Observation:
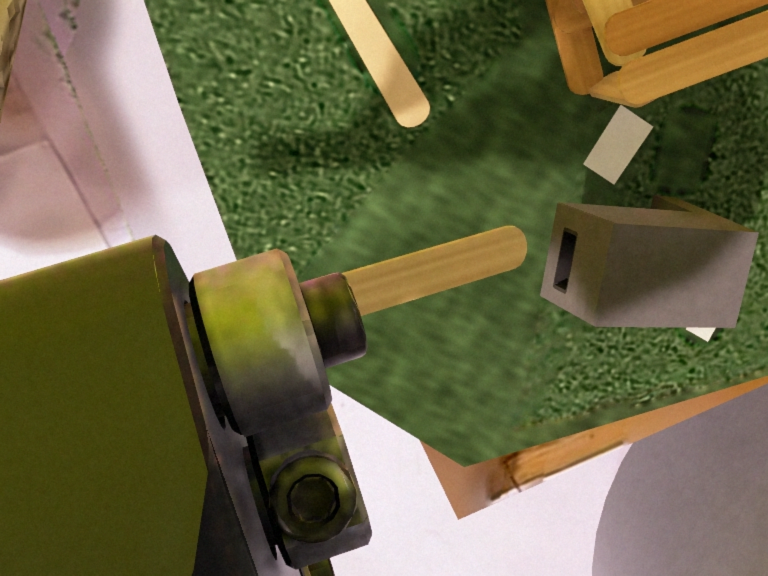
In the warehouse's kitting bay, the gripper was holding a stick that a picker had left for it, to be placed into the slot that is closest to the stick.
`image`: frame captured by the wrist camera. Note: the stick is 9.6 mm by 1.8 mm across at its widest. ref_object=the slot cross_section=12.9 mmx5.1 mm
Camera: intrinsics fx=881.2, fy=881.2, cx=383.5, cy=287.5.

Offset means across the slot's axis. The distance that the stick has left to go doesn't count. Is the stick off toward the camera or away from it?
toward
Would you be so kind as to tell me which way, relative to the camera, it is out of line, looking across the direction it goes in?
Toward the camera
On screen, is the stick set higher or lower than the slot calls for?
higher
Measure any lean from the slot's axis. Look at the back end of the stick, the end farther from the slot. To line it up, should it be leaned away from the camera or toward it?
Toward it
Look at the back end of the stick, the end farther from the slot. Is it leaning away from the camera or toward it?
Away
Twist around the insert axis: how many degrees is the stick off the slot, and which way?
4°, counterclockwise
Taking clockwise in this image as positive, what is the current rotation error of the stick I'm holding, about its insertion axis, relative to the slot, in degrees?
-4°
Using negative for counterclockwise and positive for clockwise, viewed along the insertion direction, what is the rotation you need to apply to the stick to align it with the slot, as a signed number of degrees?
+4°
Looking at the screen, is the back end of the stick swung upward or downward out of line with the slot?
downward
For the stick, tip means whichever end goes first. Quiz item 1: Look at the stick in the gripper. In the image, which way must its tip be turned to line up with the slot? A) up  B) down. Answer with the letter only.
B
